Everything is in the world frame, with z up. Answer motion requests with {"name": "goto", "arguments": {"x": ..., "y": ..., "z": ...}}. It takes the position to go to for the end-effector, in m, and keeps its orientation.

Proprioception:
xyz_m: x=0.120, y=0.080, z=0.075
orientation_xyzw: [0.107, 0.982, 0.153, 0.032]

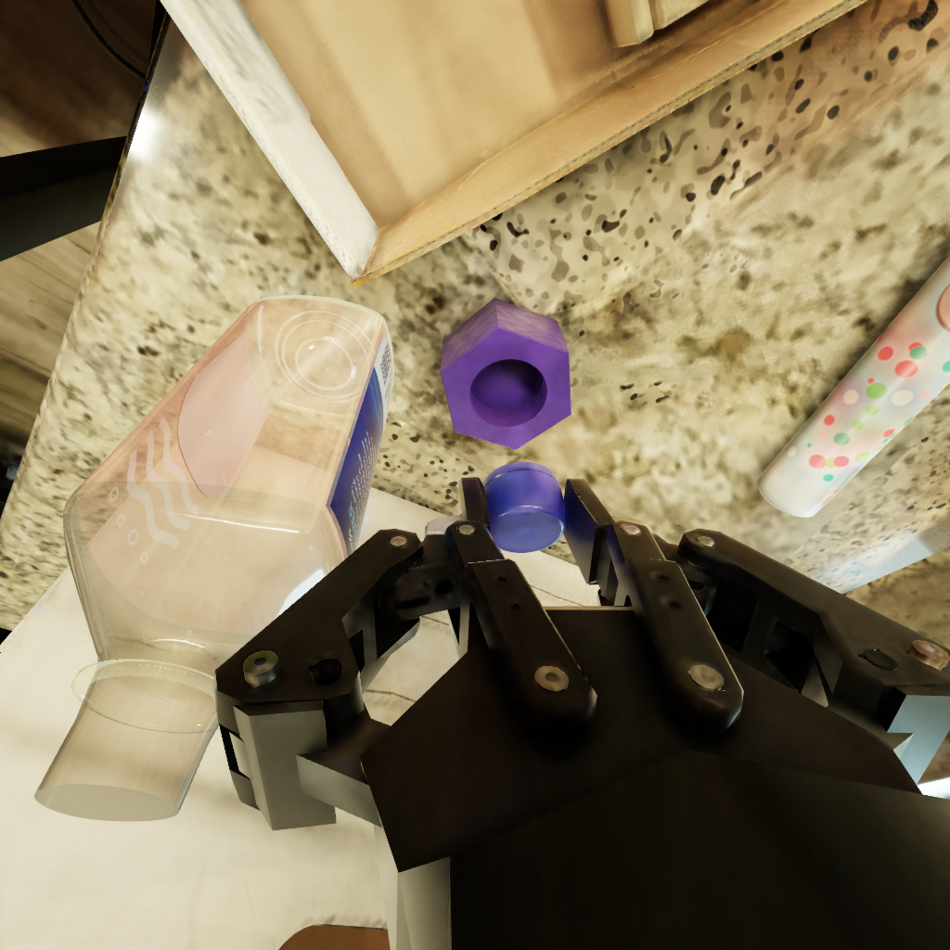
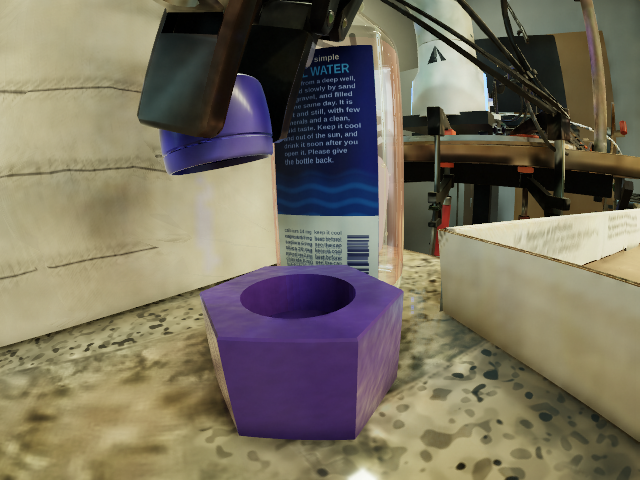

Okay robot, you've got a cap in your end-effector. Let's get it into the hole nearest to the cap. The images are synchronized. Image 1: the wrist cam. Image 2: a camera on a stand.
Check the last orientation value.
[0.107, 0.982, 0.153, 0.032]
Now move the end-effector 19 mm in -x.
{"name": "goto", "arguments": {"x": 0.101, "y": 0.080, "z": 0.075}}
